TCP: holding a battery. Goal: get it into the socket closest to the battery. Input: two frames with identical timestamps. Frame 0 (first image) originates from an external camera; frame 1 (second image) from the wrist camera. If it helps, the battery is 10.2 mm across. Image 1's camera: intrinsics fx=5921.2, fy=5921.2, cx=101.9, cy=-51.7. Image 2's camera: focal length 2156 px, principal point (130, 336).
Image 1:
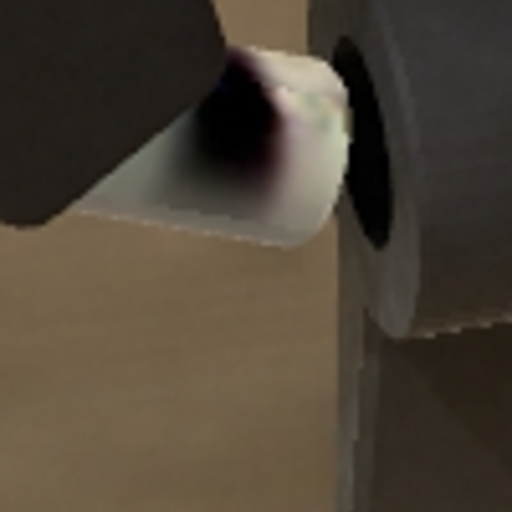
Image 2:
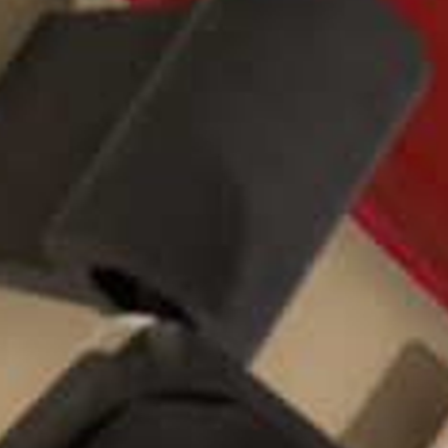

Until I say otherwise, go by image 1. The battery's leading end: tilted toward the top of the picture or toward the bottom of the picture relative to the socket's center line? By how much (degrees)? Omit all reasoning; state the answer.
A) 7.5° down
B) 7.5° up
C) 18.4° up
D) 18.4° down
D
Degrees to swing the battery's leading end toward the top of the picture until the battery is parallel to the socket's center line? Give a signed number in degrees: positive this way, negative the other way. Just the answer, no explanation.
18.4
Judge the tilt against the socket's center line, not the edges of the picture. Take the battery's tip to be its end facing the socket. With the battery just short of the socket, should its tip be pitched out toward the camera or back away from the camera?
Out toward the camera
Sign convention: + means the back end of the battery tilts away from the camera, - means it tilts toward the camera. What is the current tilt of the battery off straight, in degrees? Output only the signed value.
-10.0
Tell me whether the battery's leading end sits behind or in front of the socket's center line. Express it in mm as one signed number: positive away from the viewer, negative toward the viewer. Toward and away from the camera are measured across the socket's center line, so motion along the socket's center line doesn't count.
-2.6
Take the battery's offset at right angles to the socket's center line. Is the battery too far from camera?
No
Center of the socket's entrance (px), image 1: (361, 142)
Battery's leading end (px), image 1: (331, 158)
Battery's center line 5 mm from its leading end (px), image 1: (246, 143)
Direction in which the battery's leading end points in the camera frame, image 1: [0.93, 0.17, 0.32]
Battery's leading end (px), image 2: (155, 342)
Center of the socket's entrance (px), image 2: (144, 305)
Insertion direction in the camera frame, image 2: [0.52, -0.81, 0.27]
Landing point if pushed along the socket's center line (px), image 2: (169, 320)
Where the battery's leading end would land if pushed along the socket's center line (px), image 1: (373, 150)
